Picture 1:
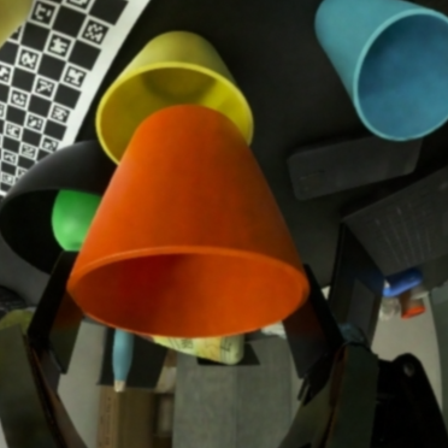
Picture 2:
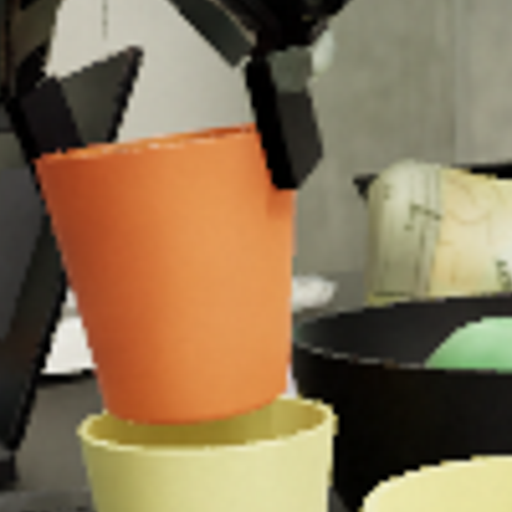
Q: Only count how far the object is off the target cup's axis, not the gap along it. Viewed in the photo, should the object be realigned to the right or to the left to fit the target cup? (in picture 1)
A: Left
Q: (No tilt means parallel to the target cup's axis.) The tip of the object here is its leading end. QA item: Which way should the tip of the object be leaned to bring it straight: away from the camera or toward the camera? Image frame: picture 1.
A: The tip should be leaned 5° toward the camera.
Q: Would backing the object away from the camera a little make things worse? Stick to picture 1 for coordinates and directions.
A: Yes
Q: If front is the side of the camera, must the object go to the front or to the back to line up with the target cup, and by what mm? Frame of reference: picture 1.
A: To the front, 9 mm.
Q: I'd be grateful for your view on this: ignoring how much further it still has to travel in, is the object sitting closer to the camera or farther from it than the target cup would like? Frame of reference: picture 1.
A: farther
